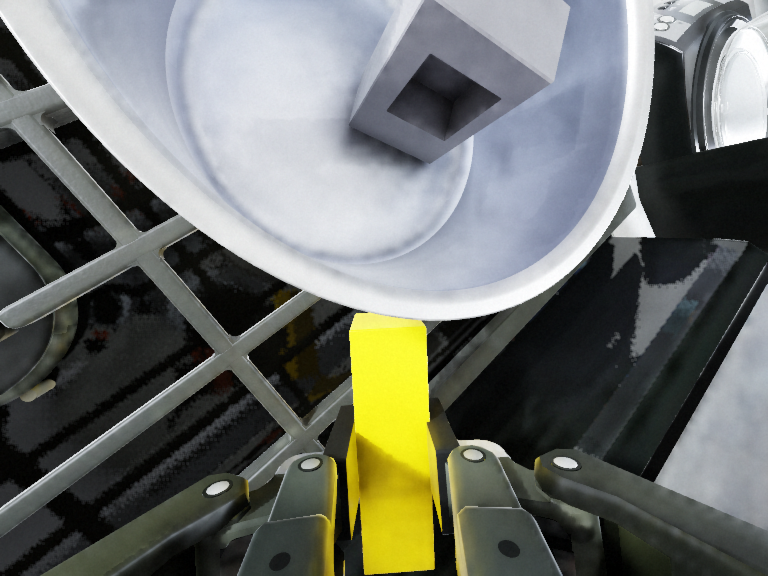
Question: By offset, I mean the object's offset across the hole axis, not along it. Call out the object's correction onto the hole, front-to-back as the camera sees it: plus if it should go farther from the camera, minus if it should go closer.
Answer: -3 mm
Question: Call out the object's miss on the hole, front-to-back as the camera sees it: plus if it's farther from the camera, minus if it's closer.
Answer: +3 mm
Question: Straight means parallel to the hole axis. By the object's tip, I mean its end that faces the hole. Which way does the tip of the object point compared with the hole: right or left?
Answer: Left
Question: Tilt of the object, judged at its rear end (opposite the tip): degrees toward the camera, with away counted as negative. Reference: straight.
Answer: -10°
